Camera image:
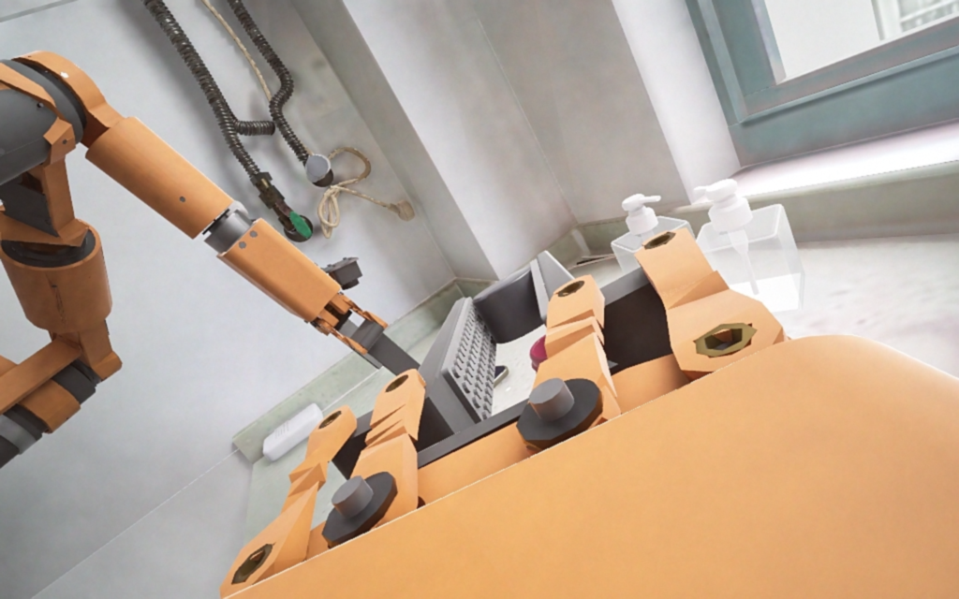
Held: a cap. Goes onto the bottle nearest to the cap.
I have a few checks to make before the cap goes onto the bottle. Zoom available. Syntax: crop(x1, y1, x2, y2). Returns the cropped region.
crop(450, 260, 630, 440)
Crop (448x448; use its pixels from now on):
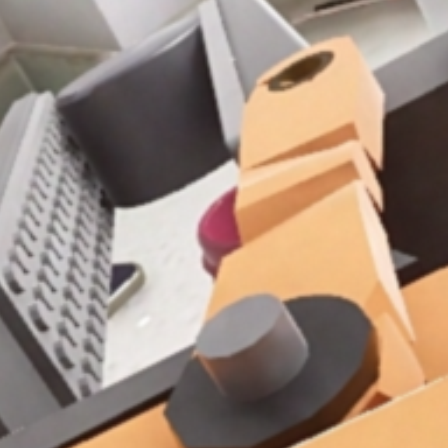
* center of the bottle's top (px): (256, 205)
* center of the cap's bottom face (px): (189, 163)
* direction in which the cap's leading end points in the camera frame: [0.50, 0.86, 0.10]
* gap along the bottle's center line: 14.8 mm
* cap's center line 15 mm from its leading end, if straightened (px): (141, 80)
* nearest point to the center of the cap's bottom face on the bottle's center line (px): (214, 129)

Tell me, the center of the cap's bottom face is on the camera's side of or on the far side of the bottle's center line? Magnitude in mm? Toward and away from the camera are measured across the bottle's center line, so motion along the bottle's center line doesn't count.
camera's side, 7.0 mm

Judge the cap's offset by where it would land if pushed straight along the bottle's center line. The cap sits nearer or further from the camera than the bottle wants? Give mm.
Nearer, 7.0 mm.

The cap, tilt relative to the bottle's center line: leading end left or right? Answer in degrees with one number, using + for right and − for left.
+1

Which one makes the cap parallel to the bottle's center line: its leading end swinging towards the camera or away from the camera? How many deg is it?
away, 11 deg

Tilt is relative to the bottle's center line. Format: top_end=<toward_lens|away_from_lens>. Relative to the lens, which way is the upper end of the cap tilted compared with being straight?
top_end=away_from_lens
